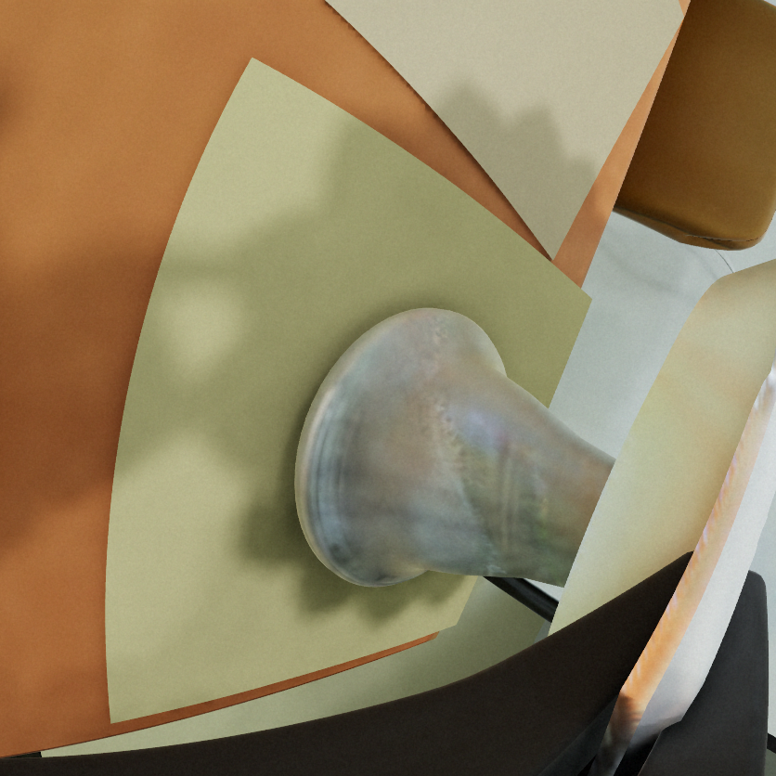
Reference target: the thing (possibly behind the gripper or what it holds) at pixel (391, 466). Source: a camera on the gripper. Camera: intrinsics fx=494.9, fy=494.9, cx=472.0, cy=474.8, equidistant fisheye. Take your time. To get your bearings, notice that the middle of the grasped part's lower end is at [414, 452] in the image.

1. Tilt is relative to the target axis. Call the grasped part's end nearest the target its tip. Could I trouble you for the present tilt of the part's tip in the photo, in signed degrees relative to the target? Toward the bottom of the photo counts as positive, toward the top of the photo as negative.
+6°
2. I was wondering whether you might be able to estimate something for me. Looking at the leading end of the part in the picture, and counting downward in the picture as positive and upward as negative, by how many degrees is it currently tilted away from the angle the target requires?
+6°
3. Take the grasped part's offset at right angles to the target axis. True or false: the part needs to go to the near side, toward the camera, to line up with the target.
False
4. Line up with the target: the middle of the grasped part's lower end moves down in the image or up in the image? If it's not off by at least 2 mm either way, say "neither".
Down
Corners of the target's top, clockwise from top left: [252, 55], [594, 299], [457, 625], [110, 724]
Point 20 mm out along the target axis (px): [417, 482]
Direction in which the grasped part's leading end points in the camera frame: [-0.78, -0.32, 0.54]
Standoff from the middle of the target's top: 12.4 mm
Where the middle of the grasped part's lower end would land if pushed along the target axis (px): [398, 442]
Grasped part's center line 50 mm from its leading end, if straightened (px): [491, 497]
